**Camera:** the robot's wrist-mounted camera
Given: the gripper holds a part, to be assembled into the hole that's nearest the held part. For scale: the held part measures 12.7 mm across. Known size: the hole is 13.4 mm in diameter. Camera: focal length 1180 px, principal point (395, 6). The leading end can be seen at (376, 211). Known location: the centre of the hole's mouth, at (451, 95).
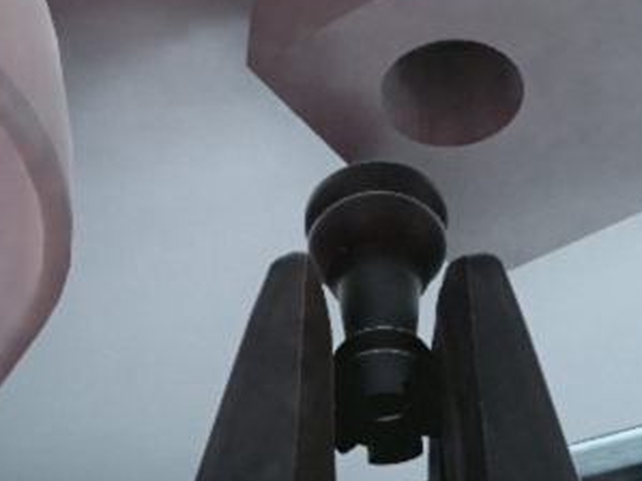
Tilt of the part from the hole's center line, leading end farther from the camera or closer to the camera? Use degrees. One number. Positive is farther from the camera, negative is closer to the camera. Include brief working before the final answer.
If it were straight, the part would be seen about 48° from end-on
It's seen about 44° from end-on
Its rear end leans 48 - 44 = 4° closer to the camera, so its leading end points farther from the camera
=> 4

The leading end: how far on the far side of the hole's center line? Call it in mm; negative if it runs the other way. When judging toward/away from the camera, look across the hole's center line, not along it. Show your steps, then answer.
Leading end at (376, 211), hole at (451, 95)
Gap along the axis ≈ 8.6 mm
Pushed straight in, it lands at (374, 142)
Its miss has a component of 42.3 px farther from the camera
Scale that way ≈ 7.76 px/mm
Offset = 42.3 / 7.76 = 5.5 mm
=> 5.5

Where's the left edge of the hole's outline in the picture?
(378, 99)

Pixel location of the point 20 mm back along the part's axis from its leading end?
(383, 399)

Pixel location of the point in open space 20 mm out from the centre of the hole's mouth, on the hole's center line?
(469, 268)

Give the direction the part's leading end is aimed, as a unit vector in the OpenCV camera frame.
[-0.04, -0.56, 0.83]

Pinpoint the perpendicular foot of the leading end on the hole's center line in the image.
(458, 163)
